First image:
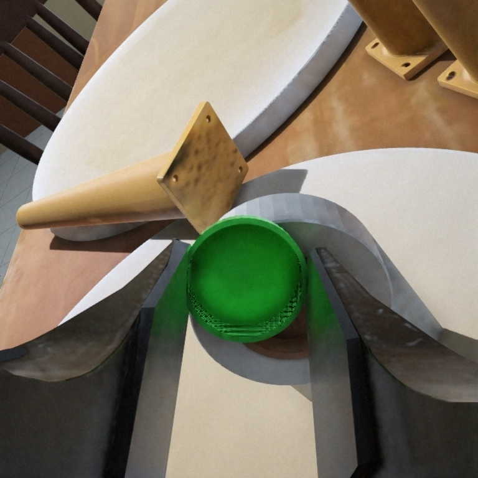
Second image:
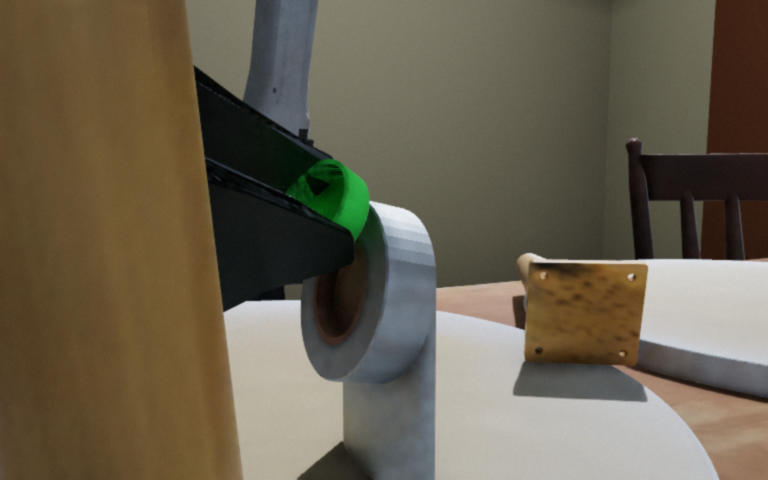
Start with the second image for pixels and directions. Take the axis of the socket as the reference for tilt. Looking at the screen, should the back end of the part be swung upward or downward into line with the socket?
downward
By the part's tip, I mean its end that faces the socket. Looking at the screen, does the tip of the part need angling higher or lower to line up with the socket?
Higher
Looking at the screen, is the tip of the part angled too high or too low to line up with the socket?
Too low
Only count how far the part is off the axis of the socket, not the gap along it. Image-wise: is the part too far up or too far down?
Too far up
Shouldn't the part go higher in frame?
No
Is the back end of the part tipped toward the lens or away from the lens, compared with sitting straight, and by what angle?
Toward the lens, 14°
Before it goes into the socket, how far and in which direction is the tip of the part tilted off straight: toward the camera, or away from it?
14° away from the camera
